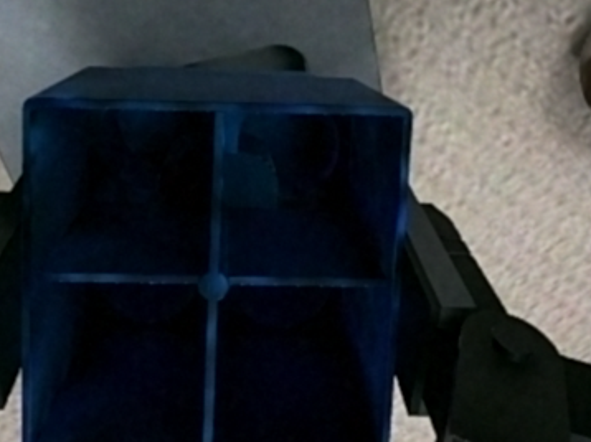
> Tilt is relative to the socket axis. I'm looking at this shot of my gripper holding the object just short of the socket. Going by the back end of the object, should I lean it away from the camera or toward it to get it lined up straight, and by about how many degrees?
Away from the camera, 16°
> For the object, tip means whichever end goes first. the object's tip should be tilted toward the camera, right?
yes
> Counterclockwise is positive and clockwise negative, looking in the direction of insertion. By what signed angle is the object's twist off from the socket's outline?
-16°
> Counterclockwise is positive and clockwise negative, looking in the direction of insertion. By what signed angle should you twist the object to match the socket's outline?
+16°
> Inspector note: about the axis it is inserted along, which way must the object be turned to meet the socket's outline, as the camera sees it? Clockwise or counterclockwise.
counterclockwise
